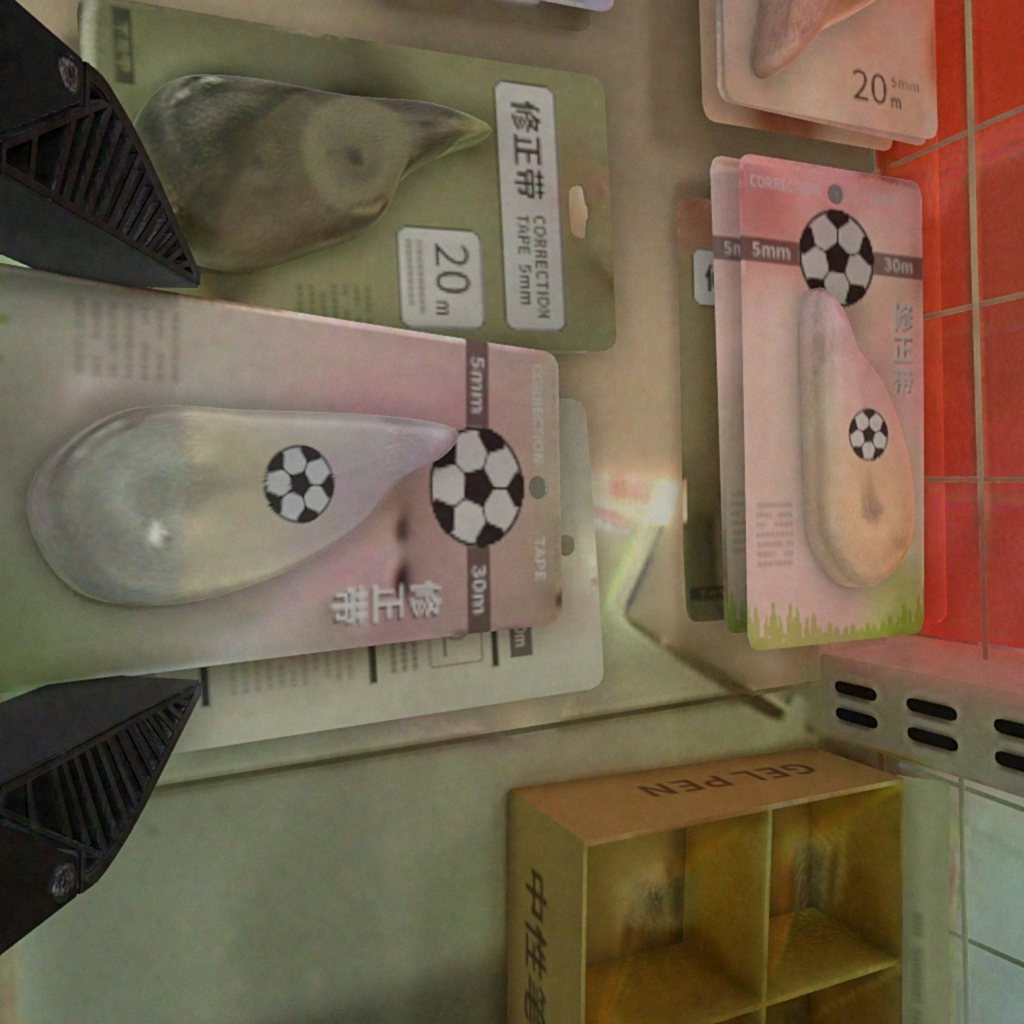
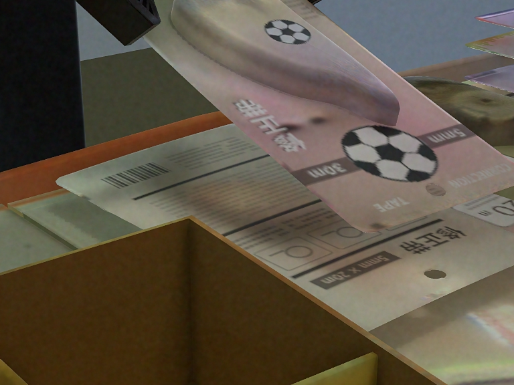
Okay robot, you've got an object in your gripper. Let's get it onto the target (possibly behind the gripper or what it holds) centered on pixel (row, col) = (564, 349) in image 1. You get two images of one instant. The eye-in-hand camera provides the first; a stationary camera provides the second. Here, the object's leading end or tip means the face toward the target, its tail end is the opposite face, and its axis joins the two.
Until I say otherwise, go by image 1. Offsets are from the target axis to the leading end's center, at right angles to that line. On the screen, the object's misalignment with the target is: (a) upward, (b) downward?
(a) upward
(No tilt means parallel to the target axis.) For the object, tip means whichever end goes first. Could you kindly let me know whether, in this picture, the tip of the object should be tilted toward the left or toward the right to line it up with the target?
The tip should be tilted toward the right.
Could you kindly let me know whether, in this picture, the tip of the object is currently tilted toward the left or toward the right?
The tip is tilted toward the left.
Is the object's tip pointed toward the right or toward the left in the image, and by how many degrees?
Toward the left, 18.5°
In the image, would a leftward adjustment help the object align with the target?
No
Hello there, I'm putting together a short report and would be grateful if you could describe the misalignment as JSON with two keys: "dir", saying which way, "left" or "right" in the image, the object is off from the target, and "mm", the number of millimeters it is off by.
{"dir": "left", "mm": 18.1}
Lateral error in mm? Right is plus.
-18.1 mm
